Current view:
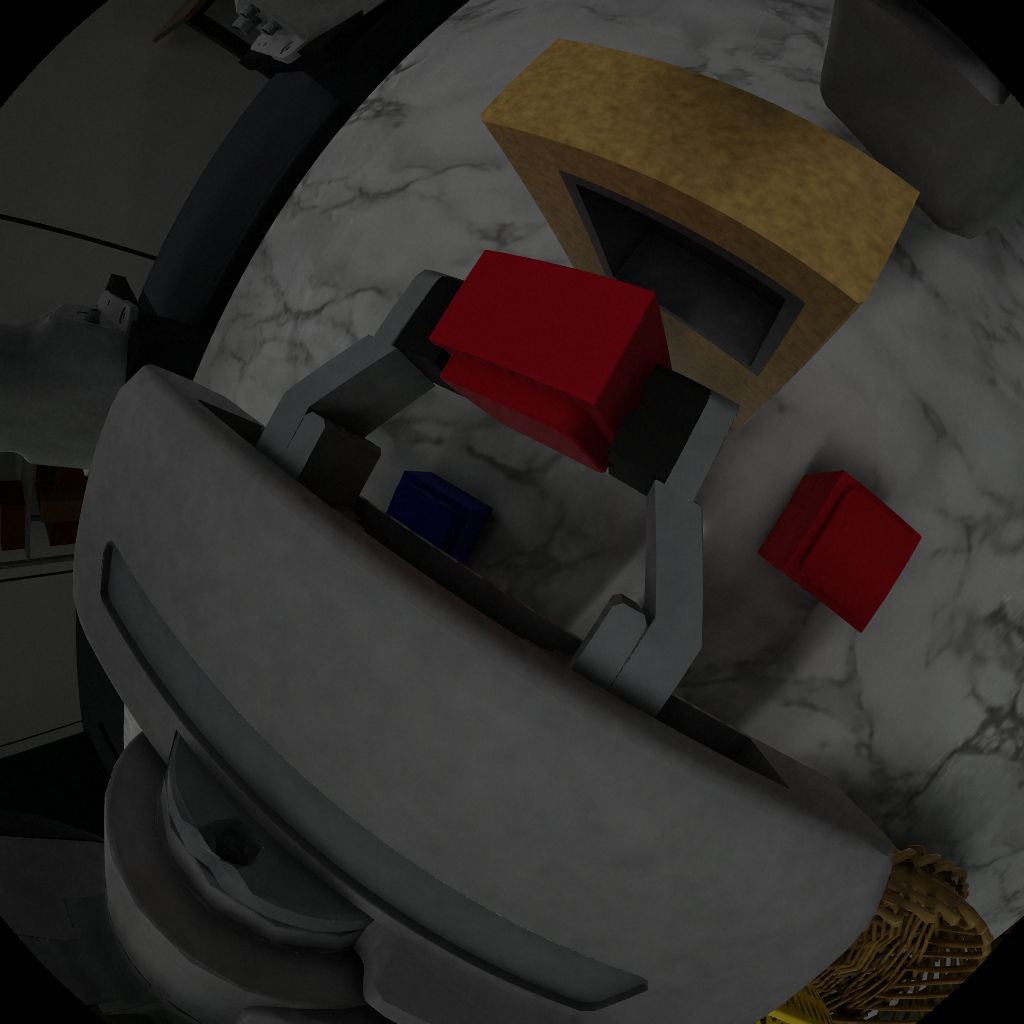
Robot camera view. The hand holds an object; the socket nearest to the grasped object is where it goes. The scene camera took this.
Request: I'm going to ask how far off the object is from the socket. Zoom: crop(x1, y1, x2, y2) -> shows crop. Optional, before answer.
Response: crop(420, 40, 930, 550)
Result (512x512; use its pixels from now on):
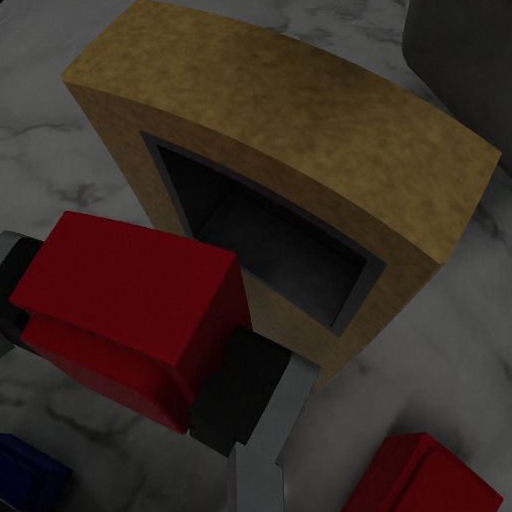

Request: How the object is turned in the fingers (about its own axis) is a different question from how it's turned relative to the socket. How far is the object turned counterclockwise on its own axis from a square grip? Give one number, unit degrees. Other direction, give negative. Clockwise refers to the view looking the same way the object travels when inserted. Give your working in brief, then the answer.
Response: Across its leading end, its midline runs from [100, 257] to [249, 306]
Square in the fingers, that would run from [95, 249] to [249, 313]
So it's rolled about 11° counterclockwise
Answer: 11

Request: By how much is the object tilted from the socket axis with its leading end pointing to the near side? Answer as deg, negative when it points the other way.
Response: -12

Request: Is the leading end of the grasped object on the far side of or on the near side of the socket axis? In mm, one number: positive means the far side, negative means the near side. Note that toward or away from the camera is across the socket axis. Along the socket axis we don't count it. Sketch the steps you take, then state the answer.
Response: Leading end at [169, 277], socket at [260, 243]
Gap along the axis ≈ 13.1 mm
Pushed straight in, it lands at [209, 224]
Its miss has a component of 14.7 px to the far side
Scale that way ≈ 1.83 px/mm
Offset = 14.7 / 1.83 = 8.0 mm
Answer: 8.0

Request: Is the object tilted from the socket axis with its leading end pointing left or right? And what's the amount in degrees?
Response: Left, 7°

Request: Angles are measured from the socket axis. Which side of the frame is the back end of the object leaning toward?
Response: Right

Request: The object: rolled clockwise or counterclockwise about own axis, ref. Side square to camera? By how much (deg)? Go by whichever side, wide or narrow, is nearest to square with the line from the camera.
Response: Counterclockwise, 29°

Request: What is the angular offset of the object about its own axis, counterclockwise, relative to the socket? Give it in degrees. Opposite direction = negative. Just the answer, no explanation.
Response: 9

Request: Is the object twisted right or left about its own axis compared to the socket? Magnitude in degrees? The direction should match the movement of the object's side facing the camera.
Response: Left, 9°
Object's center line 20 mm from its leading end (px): [117, 370]
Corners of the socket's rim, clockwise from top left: [155, 143], [367, 260], [331, 327], [194, 238]
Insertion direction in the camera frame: [0.57, -0.78, -0.26]
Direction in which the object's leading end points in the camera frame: [0.48, -0.87, -0.07]
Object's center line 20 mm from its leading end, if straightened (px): [106, 364]
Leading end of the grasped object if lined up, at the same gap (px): [217, 301]
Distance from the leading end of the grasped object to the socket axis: 12.2 mm
